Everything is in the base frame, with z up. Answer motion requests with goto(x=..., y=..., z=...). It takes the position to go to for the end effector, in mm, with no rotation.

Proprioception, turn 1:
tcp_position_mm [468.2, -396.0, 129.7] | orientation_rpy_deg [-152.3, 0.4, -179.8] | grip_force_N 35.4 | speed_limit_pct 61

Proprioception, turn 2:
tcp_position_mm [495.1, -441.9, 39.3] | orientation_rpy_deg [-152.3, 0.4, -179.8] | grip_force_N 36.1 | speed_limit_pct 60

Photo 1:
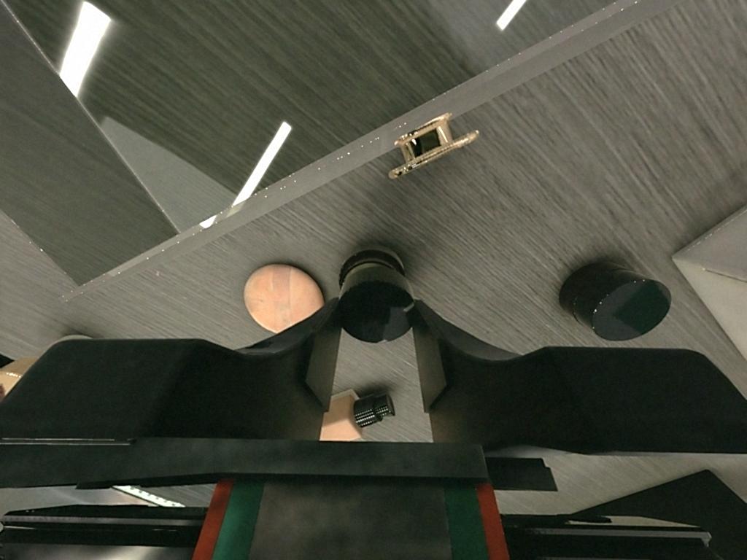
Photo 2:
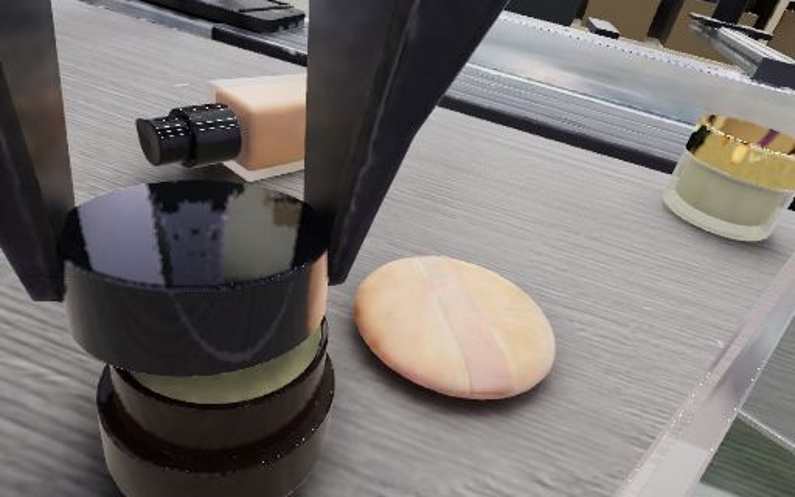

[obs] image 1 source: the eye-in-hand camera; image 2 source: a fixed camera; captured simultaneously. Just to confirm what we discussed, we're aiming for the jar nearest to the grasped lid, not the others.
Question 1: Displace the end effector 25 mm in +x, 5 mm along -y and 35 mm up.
goto(x=520.1, y=-446.9, z=74.3)
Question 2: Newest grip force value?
36.1 N
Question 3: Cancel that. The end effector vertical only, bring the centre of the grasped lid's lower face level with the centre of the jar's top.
goto(x=495.1, y=-441.9, z=34.7)
